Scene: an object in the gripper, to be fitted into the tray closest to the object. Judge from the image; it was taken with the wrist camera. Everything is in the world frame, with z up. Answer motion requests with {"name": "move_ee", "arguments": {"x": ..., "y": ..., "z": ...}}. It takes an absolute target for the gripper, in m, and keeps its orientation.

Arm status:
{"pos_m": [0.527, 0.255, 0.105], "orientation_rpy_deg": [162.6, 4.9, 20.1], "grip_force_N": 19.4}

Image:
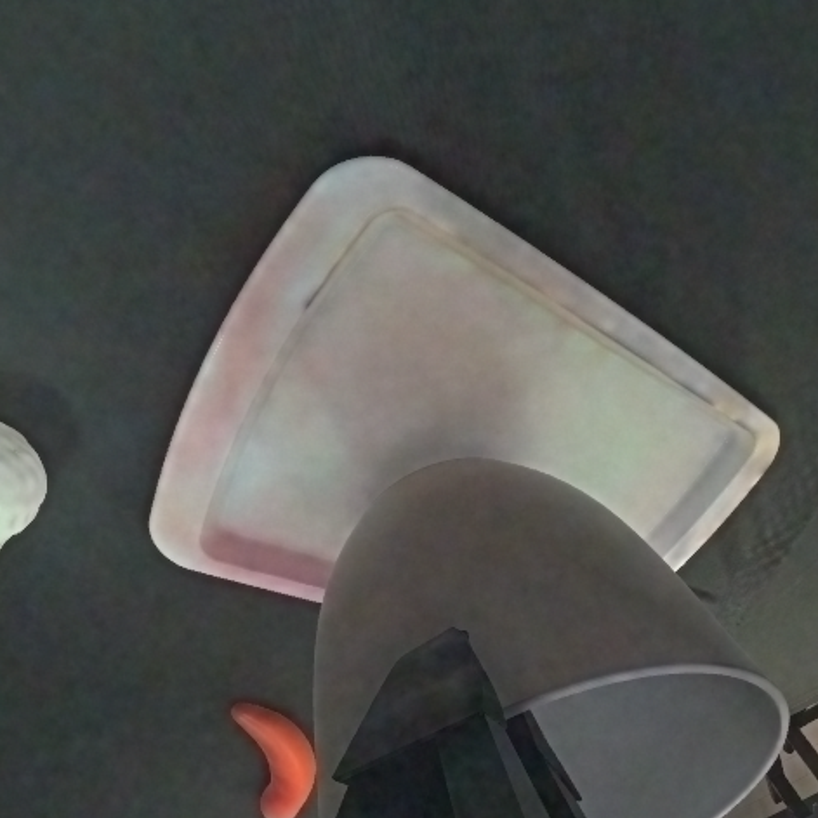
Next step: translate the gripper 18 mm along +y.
{"name": "move_ee", "arguments": {"x": 0.527, "y": 0.273, "z": 0.105}}
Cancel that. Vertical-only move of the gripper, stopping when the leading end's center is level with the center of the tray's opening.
{"name": "move_ee", "arguments": {"x": 0.527, "y": 0.255, "z": 0.100}}
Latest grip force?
19.4 N
